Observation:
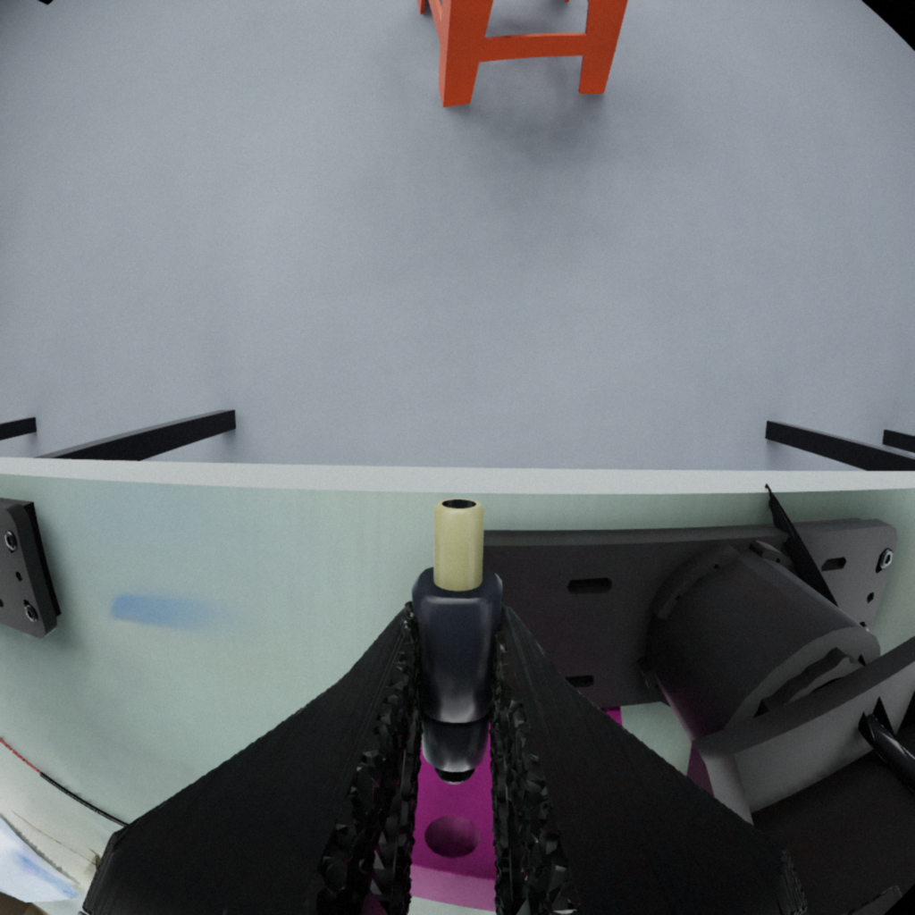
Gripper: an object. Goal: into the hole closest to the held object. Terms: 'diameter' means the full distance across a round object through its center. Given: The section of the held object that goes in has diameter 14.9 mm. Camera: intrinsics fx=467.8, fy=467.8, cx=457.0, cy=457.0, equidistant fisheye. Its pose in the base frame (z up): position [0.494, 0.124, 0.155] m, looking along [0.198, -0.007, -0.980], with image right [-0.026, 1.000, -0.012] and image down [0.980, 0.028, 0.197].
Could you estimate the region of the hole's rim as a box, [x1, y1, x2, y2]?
[424, 815, 480, 857]
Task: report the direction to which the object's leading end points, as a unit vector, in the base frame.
[1.00, 0.01, 0.03]
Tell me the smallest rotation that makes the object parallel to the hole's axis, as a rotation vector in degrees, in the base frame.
[0, 2, -1]
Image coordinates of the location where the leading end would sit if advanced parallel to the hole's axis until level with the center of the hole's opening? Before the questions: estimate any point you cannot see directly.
[451, 844]
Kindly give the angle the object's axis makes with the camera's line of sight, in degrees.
42
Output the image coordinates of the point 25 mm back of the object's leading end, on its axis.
[455, 696]
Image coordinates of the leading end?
[454, 772]
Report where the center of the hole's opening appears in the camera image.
[452, 835]
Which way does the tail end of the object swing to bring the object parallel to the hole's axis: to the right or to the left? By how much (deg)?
1 deg right
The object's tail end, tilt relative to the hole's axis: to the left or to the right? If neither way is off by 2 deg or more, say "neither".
neither
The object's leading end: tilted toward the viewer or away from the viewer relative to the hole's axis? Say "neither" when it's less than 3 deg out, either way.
neither
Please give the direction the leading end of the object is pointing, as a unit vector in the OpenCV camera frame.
[-0.01, 0.99, 0.17]
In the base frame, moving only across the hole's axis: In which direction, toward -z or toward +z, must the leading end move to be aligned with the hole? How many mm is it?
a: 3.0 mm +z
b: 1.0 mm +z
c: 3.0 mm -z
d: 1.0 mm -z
c
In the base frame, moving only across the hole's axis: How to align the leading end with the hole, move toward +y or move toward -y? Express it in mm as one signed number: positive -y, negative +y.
-0.1
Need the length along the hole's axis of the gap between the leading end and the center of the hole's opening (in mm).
35.0
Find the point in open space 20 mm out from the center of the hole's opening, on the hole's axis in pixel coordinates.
[454, 798]
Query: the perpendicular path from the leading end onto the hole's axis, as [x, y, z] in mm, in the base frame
[0.0, 0.1, -3.0]
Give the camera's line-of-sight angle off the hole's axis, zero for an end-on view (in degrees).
32
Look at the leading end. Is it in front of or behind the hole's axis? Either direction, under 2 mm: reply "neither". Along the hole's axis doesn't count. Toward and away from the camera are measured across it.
In front
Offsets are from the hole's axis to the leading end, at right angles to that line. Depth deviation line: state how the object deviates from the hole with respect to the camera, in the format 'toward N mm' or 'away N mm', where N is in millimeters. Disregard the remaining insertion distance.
toward 3.0 mm
